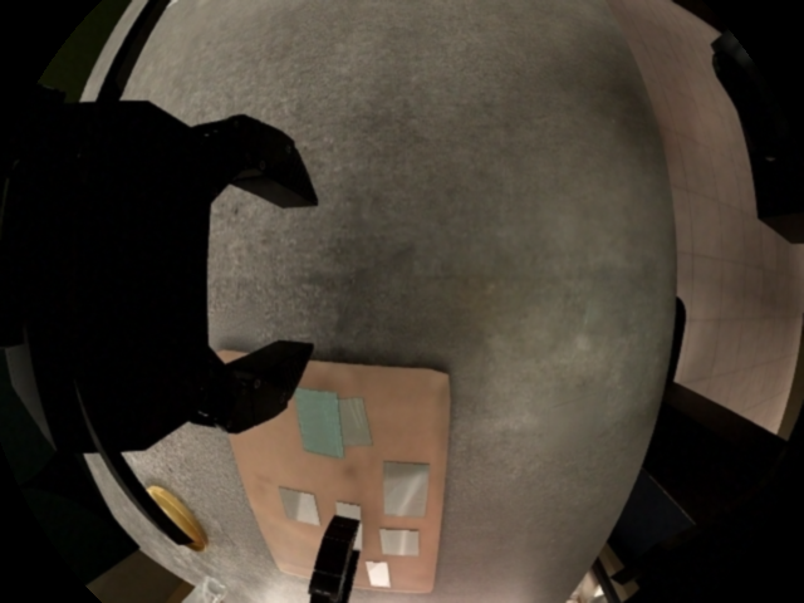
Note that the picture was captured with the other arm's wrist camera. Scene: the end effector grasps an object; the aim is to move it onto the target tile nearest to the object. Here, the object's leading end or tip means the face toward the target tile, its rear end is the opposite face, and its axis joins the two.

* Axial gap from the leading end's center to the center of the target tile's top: 12.4 mm

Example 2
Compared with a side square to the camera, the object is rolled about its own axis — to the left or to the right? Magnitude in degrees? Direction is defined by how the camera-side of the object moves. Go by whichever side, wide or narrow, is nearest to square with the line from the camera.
Left, 7°
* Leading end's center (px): (350, 534)

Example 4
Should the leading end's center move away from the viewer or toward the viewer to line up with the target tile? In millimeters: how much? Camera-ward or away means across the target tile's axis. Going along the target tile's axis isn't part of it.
Can't tell exactly from this view: probably between 1.0 mm toward and 10.0 mm away. A closer look or another angle would help.

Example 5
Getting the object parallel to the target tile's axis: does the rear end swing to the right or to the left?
Left

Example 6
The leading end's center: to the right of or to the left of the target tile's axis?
Right
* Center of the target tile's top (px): (349, 527)

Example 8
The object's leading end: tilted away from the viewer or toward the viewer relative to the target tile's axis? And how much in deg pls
Toward, 12°
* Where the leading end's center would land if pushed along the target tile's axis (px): (352, 527)
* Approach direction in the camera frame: [0.10, -0.08, 0.99]
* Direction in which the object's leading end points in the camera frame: [0.08, -0.31, 0.95]
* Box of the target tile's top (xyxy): [335, 501, 362, 549]

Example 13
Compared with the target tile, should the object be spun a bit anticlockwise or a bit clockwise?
anticlockwise
